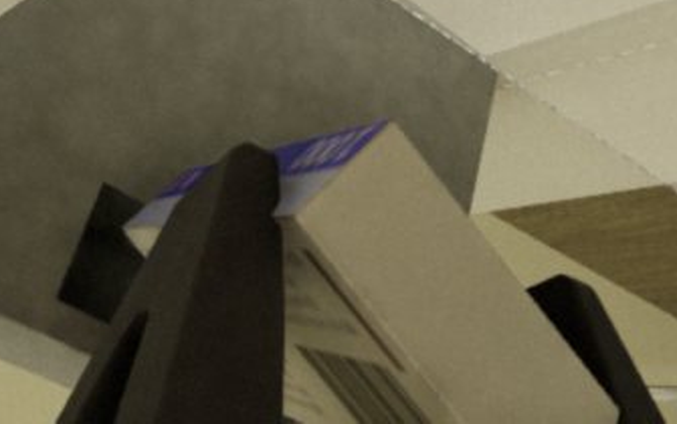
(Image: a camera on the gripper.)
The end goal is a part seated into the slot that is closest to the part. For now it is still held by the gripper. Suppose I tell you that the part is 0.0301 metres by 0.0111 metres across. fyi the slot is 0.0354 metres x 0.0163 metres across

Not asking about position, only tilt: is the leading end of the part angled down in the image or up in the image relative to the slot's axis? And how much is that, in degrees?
5° up
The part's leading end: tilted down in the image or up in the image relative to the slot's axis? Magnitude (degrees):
5° up
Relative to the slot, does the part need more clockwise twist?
No.
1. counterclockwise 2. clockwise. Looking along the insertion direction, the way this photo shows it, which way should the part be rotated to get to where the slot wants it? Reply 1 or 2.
1
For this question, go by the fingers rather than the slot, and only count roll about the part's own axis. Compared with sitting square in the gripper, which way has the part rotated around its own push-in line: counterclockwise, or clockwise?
It has rotated clockwise, by 29 degrees.
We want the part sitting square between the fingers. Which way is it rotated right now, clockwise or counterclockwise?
Right now it's rotated clockwise, by 29°.
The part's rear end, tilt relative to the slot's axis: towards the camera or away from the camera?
Towards
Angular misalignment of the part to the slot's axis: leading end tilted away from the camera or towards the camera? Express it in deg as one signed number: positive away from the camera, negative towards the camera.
+15
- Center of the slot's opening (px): (191, 295)
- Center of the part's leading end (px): (228, 290)
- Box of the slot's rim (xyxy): [55, 181, 306, 403]
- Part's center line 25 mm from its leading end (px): (310, 301)
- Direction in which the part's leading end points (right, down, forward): [-0.33, 0.14, 0.93]
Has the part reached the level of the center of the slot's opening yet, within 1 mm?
No
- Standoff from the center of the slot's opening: 8.6 mm
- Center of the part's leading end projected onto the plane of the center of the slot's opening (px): (192, 295)
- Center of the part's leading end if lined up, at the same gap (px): (227, 290)
